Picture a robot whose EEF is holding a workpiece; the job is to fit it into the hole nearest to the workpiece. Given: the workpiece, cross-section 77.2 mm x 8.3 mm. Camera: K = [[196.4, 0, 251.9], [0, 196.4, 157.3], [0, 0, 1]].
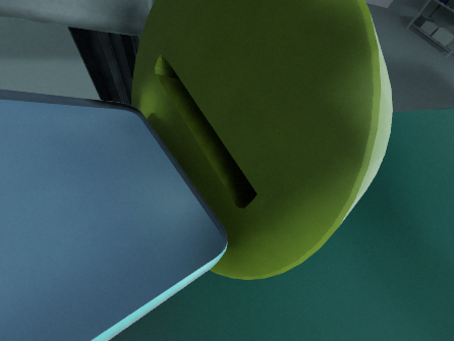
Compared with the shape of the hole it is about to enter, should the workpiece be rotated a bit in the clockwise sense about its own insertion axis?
Yes
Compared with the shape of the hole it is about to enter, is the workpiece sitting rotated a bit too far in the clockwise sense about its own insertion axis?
No
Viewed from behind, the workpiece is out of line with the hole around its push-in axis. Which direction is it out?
Counterclockwise
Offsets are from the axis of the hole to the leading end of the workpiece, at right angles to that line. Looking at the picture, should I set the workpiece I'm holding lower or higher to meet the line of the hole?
higher
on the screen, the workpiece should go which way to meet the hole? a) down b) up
b
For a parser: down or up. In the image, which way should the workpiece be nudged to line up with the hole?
up
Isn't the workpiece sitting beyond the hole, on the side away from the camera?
Yes
